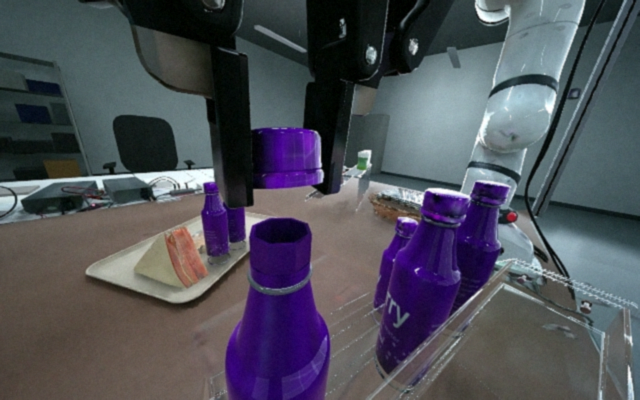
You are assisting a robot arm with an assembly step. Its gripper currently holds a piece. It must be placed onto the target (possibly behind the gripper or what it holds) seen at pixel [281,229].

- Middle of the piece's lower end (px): [283, 182]
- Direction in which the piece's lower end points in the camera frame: [0.04, 0.98, 0.21]
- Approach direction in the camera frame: [-0.07, 0.95, 0.31]
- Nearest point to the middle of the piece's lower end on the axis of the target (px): [281, 184]
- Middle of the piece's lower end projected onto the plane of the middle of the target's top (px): [283, 227]
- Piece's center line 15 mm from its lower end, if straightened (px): [284, 140]

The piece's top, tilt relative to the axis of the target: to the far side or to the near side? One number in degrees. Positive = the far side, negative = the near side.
7

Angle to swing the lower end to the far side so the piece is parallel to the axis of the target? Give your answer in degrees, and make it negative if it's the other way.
7

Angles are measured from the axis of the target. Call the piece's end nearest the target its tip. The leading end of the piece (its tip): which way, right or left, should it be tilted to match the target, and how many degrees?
Left, 5°

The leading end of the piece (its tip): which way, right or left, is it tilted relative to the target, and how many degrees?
Right, 5°

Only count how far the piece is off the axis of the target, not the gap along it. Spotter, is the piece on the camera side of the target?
No
